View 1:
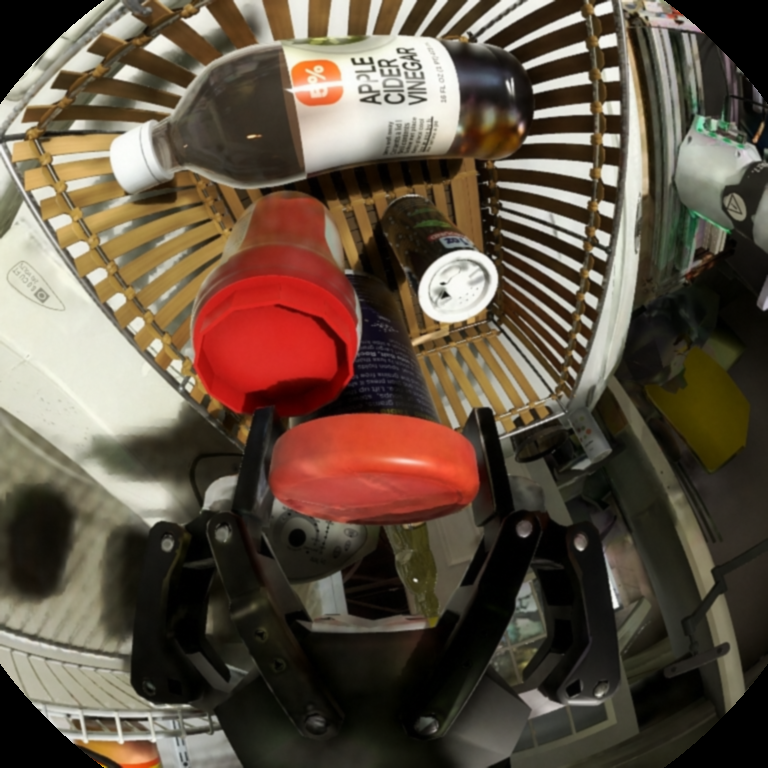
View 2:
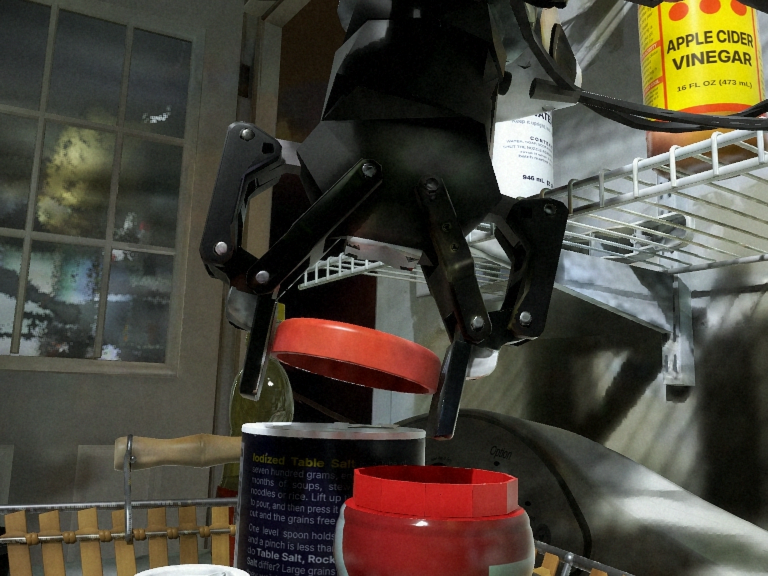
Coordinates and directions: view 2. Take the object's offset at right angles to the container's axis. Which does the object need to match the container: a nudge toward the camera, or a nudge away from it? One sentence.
It needs a nudge toward the camera.

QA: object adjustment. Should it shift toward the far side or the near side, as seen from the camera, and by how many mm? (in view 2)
Near side, 11.1 mm

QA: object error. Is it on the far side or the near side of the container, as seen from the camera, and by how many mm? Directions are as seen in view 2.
Far side, 11.1 mm

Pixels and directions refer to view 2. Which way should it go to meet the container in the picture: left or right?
Right

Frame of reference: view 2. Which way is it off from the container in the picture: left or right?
Left

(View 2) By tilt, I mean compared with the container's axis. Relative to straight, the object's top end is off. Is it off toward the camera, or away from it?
away

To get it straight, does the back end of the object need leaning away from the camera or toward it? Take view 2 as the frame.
Toward the camera

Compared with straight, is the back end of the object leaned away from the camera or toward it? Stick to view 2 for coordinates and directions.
Away from the camera

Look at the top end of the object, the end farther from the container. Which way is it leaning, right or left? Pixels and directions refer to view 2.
Right

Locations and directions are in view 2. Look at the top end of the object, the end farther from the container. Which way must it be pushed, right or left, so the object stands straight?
Left
